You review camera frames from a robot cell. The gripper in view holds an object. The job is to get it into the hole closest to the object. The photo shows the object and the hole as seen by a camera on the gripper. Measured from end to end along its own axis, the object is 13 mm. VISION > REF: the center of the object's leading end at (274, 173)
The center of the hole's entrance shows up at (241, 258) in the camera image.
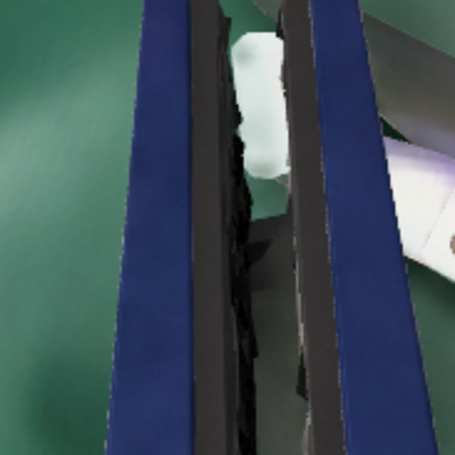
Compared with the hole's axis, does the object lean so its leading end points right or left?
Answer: Left
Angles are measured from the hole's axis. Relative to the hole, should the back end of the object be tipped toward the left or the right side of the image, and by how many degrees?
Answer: Toward the left side, 7 degrees
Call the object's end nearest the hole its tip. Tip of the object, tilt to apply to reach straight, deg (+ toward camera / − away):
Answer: -13°
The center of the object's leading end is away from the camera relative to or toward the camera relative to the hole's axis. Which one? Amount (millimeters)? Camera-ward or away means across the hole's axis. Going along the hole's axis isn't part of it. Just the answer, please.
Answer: Away, 1.9 mm
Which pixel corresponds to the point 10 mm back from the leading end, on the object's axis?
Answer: (263, 68)
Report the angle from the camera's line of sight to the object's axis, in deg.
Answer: 61°
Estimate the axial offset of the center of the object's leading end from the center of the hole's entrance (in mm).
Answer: 6.8 mm
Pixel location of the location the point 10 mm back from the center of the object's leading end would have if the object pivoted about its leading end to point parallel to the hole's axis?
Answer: (252, 85)
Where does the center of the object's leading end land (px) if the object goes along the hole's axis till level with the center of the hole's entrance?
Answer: (288, 229)
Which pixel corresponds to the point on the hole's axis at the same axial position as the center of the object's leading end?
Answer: (226, 202)
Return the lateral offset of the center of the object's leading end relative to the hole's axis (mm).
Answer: 5.0 mm
